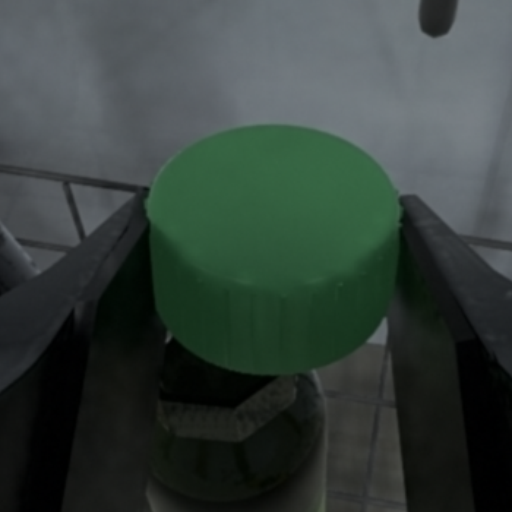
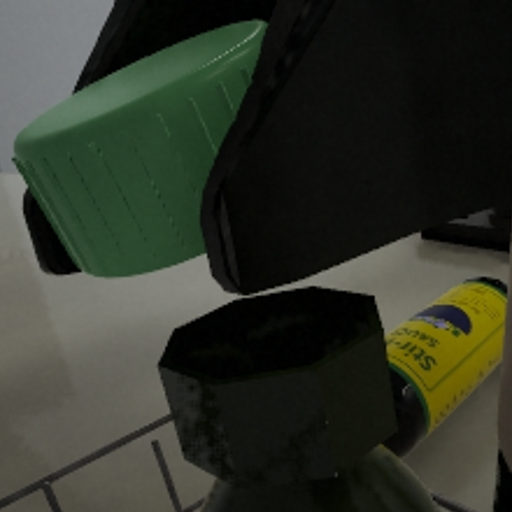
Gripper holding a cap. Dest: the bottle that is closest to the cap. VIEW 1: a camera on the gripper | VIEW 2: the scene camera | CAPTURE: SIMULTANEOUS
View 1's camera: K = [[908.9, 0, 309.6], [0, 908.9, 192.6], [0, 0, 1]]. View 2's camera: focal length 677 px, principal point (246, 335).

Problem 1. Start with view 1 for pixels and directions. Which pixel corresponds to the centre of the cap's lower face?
(273, 282)

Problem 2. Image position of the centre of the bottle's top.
(214, 324)

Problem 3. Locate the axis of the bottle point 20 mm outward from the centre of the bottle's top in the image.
(202, 261)

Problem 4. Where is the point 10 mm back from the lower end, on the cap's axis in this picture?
(273, 234)

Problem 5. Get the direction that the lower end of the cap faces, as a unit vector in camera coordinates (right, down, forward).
[-0.03, 0.77, 0.64]

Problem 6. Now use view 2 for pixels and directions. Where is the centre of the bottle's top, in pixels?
(268, 327)

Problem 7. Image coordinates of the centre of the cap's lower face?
(197, 204)

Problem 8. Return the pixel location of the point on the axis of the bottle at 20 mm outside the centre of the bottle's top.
(237, 180)

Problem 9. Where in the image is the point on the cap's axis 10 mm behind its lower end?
(165, 136)

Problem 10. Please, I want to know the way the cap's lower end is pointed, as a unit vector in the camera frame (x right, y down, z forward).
[0.38, 0.79, 0.49]

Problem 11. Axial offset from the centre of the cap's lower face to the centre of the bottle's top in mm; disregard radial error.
16.5 mm

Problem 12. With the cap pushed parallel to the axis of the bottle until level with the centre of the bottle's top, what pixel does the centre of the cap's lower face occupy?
(222, 314)

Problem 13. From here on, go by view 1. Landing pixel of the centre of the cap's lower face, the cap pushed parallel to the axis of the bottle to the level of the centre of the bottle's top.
(276, 332)

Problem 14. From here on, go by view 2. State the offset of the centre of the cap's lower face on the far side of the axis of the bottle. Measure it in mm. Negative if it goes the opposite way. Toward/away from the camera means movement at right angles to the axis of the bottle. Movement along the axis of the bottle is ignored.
+9.0

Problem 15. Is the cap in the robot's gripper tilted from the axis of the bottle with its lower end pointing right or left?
Right

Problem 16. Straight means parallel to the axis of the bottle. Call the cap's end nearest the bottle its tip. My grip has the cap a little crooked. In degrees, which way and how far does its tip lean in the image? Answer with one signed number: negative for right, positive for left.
-11°

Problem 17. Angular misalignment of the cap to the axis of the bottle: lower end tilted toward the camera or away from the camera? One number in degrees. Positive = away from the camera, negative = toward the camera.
+8

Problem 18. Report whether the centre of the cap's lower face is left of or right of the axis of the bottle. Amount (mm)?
Left, 5.9 mm

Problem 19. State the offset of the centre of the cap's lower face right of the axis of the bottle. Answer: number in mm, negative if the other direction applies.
-5.9

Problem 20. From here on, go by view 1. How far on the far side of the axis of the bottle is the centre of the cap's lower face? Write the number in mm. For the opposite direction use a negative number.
-3.2

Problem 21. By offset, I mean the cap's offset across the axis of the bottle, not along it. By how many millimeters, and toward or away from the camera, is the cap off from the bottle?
3.2 mm toward the camera.
